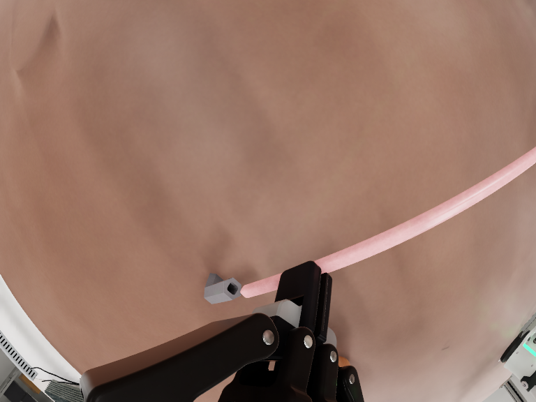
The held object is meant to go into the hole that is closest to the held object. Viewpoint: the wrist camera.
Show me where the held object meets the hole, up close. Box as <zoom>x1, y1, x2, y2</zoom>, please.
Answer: <zoom>200, 240, 300, 340</zoom>
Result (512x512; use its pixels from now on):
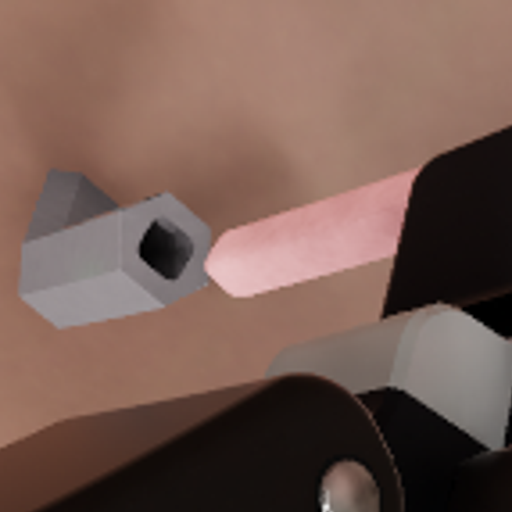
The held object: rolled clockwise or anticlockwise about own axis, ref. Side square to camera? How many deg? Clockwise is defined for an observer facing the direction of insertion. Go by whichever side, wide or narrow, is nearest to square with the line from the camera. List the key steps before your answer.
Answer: Across its leading end, its midline runs from (206, 249) to (241, 283)
Square to the camera, that would run from (216, 242) to (231, 291)
So it's rolled about 36° anticlockwise
Answer: Anticlockwise, 36°
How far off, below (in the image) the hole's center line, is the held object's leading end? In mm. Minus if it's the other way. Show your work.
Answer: Leading end at (223, 267), hole at (166, 248)
Gap along the axis ≈ 18.6 mm
Pushed straight in, it lands at (150, 285)
Its miss has a component of 31.6 px toward the bottom of the picture
Scale that way ≈ 6.85 px/mm
Offset = 31.6 / 6.85 = 4.6 mm
Answer: 4.6
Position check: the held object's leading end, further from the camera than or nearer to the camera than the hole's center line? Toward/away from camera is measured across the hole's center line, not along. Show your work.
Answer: Leading end at (223, 267), hole at (166, 248)
Gap along the axis ≈ 18.6 mm
Pushed straight in, it lands at (150, 285)
Its miss has a component of 26.3 px nearer to the camera
Scale that way ≈ 5.8 px/mm
Offset = 26.3 / 5.8 = 4.5 mm
Answer: Nearer
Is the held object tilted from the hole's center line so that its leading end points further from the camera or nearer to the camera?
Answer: Nearer
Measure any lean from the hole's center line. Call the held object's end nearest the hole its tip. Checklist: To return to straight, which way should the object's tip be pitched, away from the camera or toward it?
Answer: The tip should be pitched 6° away from the camera.
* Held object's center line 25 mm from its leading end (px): (360, 226)
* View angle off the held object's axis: 41°
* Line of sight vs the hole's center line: 34°
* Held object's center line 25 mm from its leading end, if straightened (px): (346, 233)
